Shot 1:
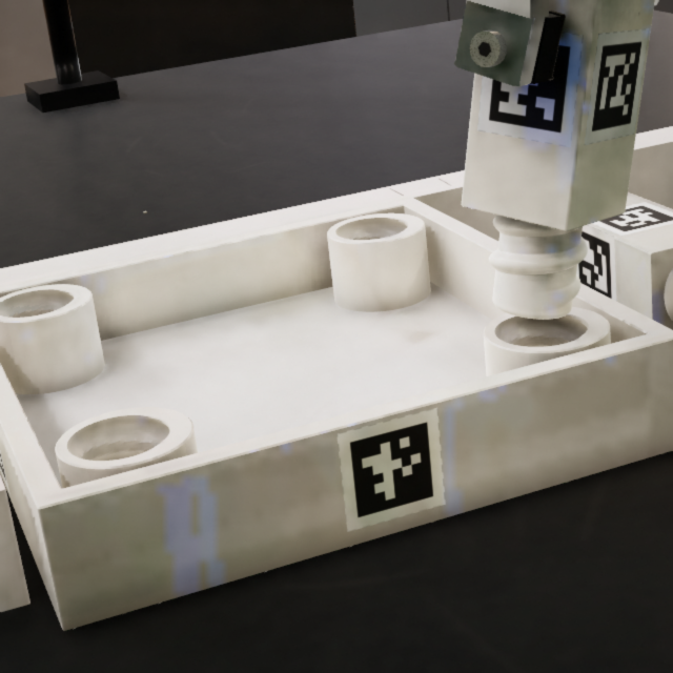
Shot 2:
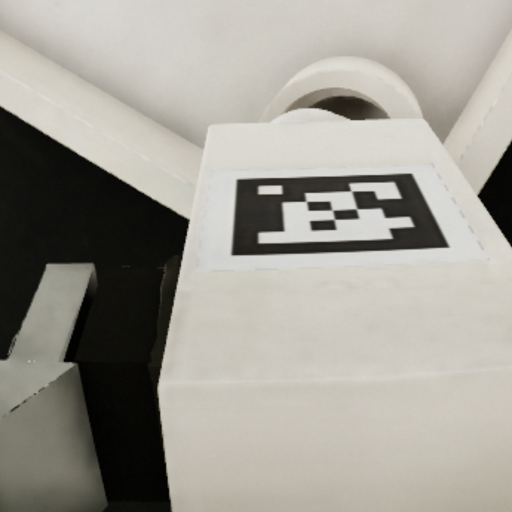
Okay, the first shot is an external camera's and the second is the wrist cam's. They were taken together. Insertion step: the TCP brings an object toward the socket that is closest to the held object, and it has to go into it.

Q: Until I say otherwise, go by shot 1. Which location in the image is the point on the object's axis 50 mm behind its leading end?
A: [555, 112]
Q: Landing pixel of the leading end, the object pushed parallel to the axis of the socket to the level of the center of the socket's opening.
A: [533, 334]
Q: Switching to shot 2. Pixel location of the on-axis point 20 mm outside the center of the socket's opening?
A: [329, 179]
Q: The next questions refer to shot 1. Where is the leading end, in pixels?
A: [531, 308]
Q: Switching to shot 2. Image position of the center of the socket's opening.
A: [336, 153]
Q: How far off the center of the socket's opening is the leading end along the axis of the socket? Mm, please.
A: 7.1 mm
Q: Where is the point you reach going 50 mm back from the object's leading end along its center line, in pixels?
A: [333, 304]
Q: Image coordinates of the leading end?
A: [308, 162]
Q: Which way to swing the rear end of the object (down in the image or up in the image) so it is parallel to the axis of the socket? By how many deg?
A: Up, 6.3°
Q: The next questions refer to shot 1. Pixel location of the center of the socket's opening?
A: [541, 328]
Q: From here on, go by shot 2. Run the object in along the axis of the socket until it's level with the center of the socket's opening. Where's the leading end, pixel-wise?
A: [311, 153]
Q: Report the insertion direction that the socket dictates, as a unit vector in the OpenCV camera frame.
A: [0.15, -0.17, 0.97]
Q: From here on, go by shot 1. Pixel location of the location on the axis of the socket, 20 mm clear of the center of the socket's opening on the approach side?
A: [537, 254]
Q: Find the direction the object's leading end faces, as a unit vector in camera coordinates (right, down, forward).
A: [-0.07, 0.94, 0.32]
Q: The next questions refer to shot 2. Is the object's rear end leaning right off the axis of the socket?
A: Yes
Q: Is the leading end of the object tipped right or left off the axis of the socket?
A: Left
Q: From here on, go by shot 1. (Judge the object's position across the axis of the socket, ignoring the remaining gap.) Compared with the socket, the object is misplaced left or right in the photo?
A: Left
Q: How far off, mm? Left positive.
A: 2.2 mm
